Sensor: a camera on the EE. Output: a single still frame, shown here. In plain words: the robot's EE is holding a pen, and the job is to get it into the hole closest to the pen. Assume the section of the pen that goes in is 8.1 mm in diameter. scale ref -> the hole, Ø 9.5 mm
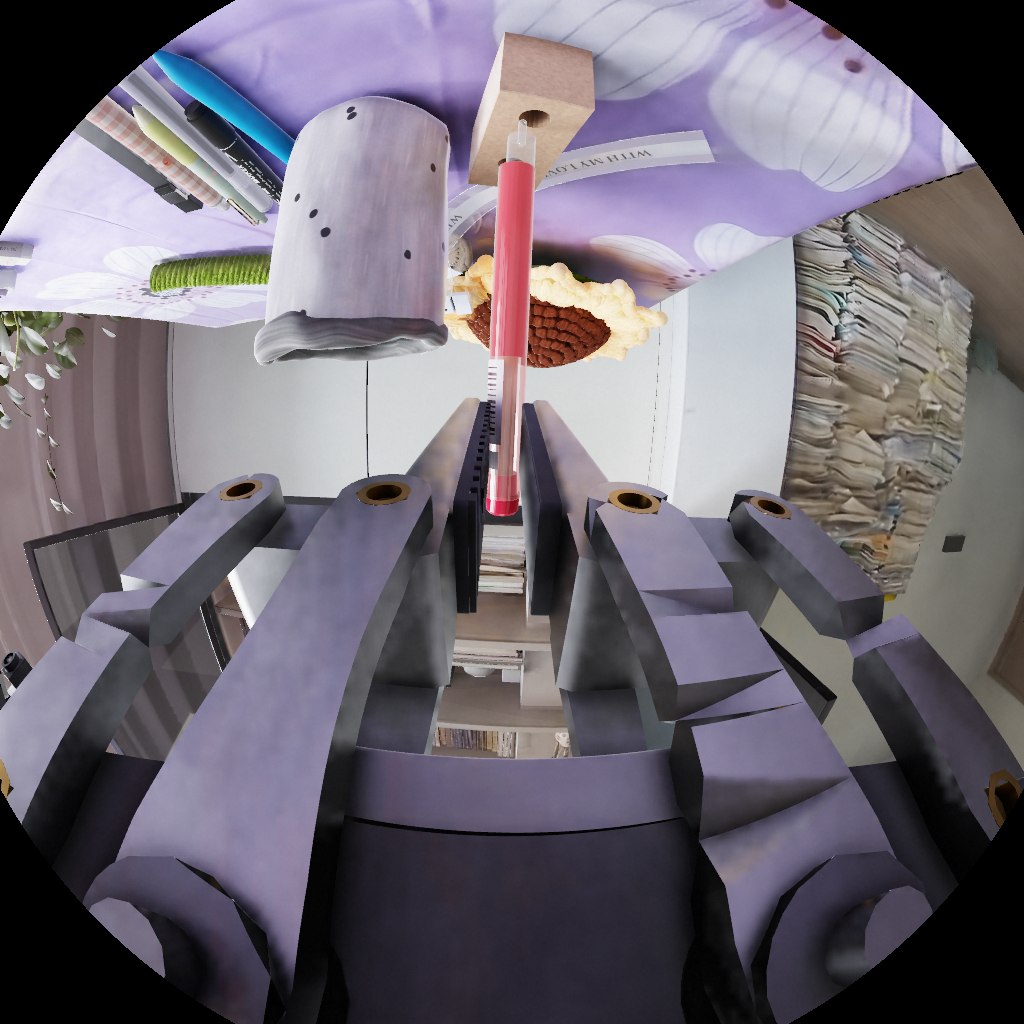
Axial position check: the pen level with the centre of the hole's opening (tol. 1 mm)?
yes
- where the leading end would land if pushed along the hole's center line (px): [522, 119]
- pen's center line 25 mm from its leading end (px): [519, 185]
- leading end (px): [522, 119]
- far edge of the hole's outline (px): [534, 127]
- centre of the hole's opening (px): [535, 119]
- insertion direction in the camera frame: [0.04, -0.96, -0.28]
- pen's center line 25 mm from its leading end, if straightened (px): [519, 182]
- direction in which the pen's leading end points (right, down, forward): [0.04, -0.94, -0.34]
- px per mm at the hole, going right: 3.4
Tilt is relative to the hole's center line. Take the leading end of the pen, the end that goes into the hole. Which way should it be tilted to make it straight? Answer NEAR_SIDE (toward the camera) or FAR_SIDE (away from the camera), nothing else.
FAR_SIDE
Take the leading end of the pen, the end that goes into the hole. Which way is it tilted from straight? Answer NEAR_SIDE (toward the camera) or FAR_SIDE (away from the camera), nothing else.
NEAR_SIDE
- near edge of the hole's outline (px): [535, 109]
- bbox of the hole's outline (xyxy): [518, 109, 551, 127]
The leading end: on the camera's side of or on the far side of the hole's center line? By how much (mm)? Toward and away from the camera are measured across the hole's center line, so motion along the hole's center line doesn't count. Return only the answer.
0.6 mm to the far side
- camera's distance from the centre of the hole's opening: 13.7 cm
